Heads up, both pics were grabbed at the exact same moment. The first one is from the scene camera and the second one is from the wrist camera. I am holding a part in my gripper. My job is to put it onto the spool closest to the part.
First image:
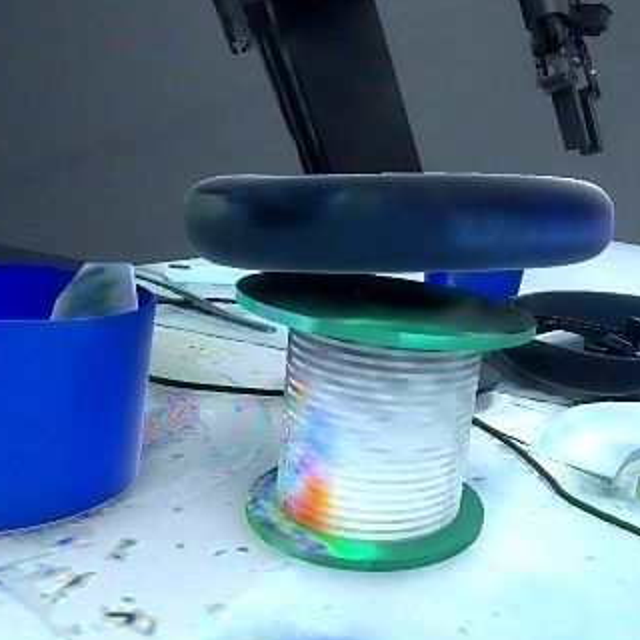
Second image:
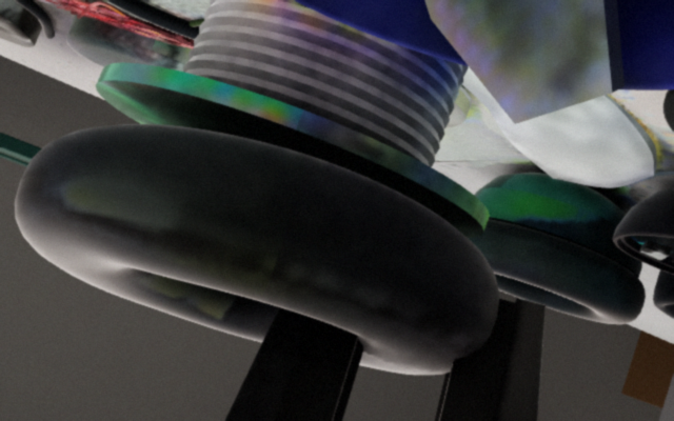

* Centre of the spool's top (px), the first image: [393, 298]
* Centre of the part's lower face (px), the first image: [409, 262]
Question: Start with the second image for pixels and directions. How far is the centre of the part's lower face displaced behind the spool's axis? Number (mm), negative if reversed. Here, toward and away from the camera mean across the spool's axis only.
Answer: +2.9
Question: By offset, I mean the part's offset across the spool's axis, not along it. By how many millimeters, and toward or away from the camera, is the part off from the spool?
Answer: 2.9 mm away from the camera.
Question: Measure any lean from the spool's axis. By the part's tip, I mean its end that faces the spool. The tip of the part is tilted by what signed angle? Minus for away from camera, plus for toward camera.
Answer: -9°
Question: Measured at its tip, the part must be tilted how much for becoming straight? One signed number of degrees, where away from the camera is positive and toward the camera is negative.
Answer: -9°
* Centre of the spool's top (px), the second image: [290, 167]
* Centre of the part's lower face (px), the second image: [272, 217]
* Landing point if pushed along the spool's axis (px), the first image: [405, 300]
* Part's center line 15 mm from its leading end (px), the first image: [407, 200]
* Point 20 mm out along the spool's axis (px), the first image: [402, 218]
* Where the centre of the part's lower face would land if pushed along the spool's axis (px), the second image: [290, 169]
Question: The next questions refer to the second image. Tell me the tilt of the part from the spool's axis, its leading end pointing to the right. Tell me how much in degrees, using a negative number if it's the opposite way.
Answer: -4
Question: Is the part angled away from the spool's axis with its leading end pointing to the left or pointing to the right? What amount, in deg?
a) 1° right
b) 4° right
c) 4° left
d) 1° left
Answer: c
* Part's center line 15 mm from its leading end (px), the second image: [249, 294]
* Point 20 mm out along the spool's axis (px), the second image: [252, 269]
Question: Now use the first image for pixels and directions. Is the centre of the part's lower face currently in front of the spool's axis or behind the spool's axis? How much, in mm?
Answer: 0.2 mm behind
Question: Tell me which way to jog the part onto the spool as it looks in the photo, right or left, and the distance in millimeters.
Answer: Left, 2.9 millimeters
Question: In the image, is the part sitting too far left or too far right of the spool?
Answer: Right
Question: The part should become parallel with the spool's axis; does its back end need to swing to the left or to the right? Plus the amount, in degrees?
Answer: 9° right
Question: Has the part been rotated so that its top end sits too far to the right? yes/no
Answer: no
